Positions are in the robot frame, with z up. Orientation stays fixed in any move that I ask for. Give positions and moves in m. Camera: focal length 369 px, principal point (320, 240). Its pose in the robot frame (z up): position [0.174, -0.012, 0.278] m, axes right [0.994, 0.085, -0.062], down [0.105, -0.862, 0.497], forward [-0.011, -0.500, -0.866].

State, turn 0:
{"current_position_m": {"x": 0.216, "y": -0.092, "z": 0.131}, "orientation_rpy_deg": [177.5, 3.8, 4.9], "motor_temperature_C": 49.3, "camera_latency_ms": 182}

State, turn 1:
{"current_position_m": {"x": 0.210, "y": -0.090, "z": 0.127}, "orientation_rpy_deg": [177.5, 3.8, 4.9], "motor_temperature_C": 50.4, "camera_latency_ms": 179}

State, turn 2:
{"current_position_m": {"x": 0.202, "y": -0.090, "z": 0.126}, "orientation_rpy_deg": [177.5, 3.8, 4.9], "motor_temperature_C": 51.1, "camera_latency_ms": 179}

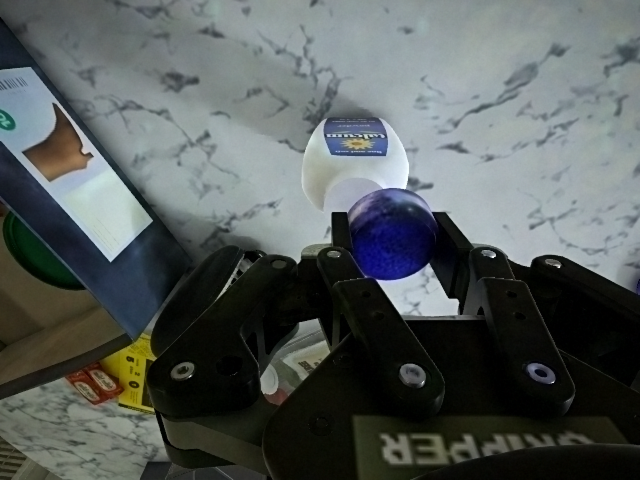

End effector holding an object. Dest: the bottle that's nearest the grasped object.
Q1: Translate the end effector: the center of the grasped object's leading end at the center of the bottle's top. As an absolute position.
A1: {"x": 0.190, "y": -0.100, "z": 0.090}
